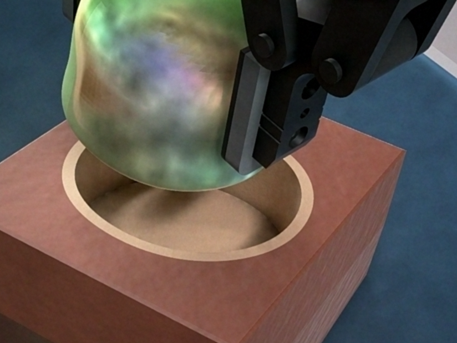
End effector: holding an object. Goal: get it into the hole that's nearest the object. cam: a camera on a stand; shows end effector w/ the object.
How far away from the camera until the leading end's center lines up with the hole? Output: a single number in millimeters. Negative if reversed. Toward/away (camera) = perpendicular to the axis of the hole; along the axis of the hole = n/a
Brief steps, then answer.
Leading end at (172, 118), hole at (189, 179)
Gap along the axis ≈ 16.7 mm
Pushed straight in, it lands at (166, 167)
Its miss has a component of 9.1 px further from the camera
Scale that way ≈ 1.99 px/mm
Offset = 9.1 / 1.99 = 4.6 mm
=> -4.6

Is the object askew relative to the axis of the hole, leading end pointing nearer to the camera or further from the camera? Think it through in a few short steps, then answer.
Leading end at (172, 118)
30 mm back along its center line: (191, 31)
If it were straight, that would be at (184, 21)
The difference has a component of 7.1 px nearer to the camera
At about 1.74 px/mm, that's 7.1 / 1.74 = 4.1 mm
Its rear end leans asin(4.1 / 30) = 8° that way, so its leading end points further from the camera
=> Further

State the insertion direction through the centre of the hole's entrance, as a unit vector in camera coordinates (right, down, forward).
[-0.13, 0.79, 0.60]

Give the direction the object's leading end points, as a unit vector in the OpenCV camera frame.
[-0.19, 0.69, 0.70]

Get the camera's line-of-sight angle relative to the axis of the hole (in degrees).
55°
